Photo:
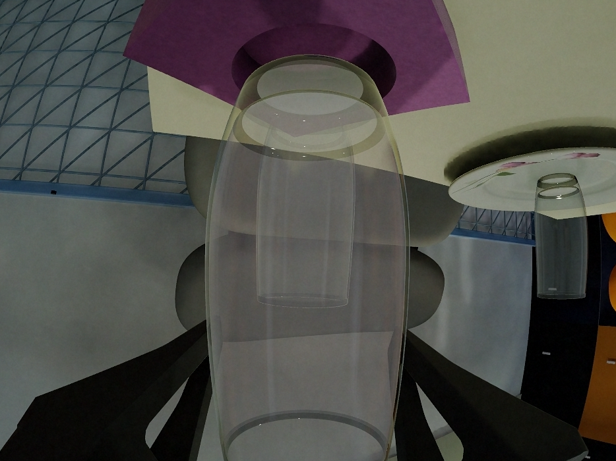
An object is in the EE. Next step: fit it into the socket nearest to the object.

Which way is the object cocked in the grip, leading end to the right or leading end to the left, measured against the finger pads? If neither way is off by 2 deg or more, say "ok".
Left

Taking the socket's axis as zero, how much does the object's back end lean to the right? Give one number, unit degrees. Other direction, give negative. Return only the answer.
1

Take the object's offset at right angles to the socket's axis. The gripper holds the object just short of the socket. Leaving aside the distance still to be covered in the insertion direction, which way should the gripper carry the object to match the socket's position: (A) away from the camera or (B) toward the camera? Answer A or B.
B

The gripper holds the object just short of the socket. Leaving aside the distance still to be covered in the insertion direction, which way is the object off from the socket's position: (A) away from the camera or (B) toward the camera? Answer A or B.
A
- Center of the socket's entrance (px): (313, 78)
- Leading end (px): (310, 91)
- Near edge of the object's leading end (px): (311, 51)
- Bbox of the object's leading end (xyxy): [245, 51, 374, 119]
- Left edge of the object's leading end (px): (246, 91)
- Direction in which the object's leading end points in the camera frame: [0.01, -0.99, 0.10]
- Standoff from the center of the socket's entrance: 3.3 mm
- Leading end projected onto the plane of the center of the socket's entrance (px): (310, 84)
